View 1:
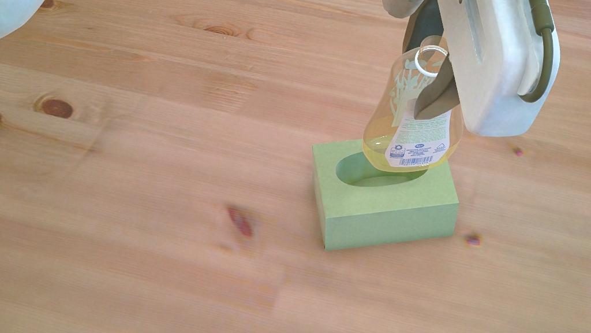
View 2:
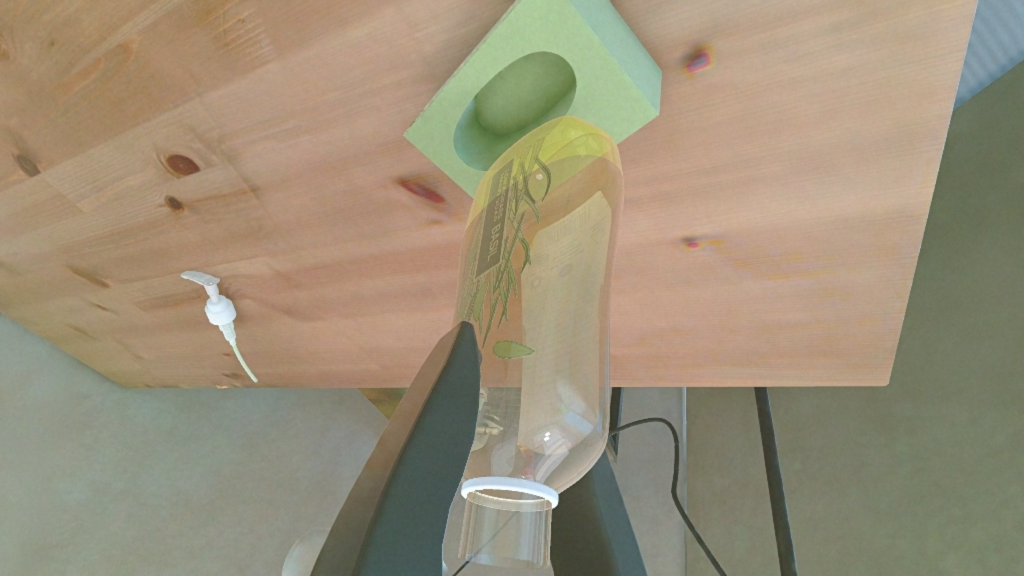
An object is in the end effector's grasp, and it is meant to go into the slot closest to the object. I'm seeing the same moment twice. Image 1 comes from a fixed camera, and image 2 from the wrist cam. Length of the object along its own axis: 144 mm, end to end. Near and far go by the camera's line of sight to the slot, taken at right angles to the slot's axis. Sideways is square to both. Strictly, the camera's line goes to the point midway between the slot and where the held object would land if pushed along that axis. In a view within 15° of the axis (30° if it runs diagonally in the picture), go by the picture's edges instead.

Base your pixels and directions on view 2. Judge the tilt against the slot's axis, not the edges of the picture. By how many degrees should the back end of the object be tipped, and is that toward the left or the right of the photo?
9°, toward the left.
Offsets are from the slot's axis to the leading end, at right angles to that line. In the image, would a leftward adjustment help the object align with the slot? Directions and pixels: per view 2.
Yes
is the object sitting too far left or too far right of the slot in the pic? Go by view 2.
too far right
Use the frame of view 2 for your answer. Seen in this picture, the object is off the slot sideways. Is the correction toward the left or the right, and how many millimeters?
Toward the left, 22.6 mm
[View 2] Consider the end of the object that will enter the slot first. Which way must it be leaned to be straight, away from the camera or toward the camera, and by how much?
Away from the camera, 2°
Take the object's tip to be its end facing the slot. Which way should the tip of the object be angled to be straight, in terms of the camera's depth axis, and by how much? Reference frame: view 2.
Away from the camera, 2°
